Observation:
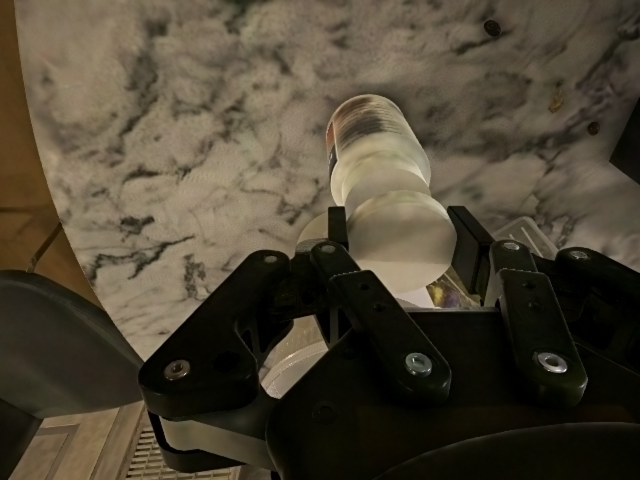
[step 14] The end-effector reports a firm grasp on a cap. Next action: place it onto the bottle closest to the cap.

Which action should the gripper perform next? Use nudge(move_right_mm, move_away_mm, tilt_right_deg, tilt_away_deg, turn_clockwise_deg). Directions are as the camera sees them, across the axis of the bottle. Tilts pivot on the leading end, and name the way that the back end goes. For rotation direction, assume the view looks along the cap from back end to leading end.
nudge(0.2, -3.0, 0, 2, 0)
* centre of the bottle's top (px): (387, 208)
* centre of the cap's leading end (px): (395, 238)
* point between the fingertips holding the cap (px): (393, 224)
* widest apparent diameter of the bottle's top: 89 px
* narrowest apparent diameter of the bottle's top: 72 px
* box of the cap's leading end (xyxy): [341, 189, 450, 279]
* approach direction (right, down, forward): [-0.01, -0.60, 0.80]
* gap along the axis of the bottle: 20 mm
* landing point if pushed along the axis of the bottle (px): (388, 213)
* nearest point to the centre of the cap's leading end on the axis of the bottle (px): (394, 232)
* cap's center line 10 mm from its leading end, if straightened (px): (399, 252)
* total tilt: 1.6 deg
